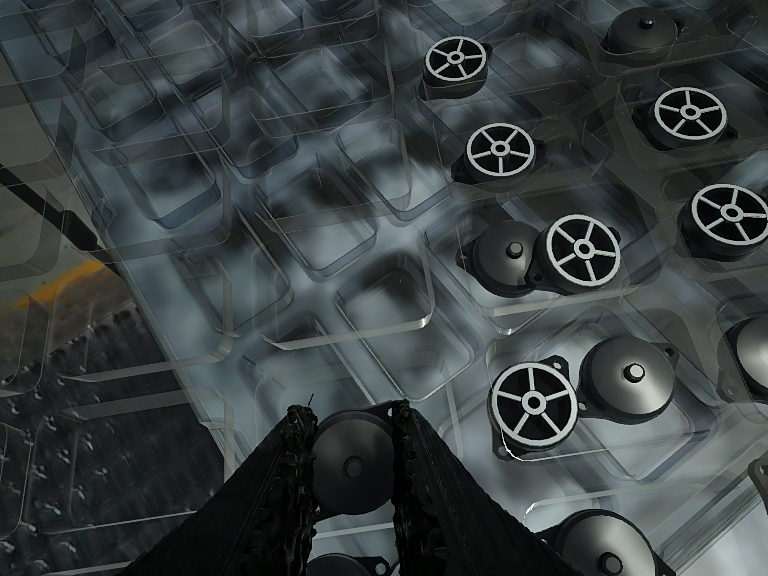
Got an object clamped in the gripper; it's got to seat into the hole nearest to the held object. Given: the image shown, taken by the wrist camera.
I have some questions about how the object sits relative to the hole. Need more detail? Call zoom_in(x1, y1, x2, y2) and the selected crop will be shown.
zoom_in(120, 196, 500, 576)
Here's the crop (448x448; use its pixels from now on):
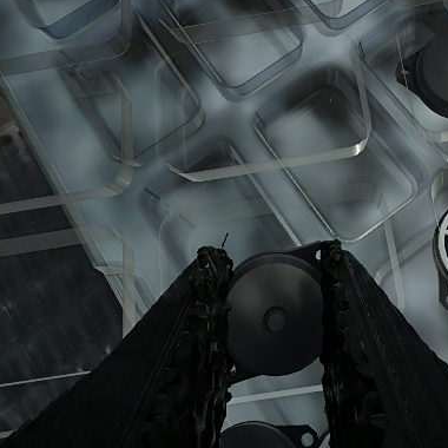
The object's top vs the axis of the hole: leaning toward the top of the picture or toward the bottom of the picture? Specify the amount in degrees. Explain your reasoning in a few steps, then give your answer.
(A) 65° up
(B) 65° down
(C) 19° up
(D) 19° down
Lower end at (276, 308)
10 mm back along its center line: (276, 324)
If it were straight, that would be at (265, 301)
The difference has a component of 22.4 px toward the bottom of the picture
At about 7.03 px/mm, that's 22.4 / 7.03 = 3.2 mm
Its top leans asin(3.2 / 10) = 19° that way, so its lower end points toward the top of the picture
Answer: D
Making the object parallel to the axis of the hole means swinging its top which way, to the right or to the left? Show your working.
Lower end at (276, 308)
10 mm back along its center line: (276, 324)
If it were straight, that would be at (265, 301)
The difference has a component of 10.3 px to the right
At about 6.62 px/mm, that's 10.3 / 6.62 = 1.6 mm
Its top leans asin(1.6 / 10) = 9° that way, so its lower end points to the left
Answer: left
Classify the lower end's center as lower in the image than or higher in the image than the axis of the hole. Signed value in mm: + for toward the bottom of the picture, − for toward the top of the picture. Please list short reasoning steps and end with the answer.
Lower end at (276, 308), hole at (279, 264)
Gap along the axis ≈ 4.9 mm
Pushed straight in, it lands at (280, 311)
Its miss has a component of 46.7 px toward the bottom of the picture
Scale that way ≈ 5.91 px/mm
Offset = 46.7 / 5.91 = 7.9 mm
Answer: 7.9
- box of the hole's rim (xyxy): [161, 175, 412, 362]
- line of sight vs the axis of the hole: 13°
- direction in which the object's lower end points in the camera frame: [-0.06, 0.09, 0.99]
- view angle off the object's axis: 13°
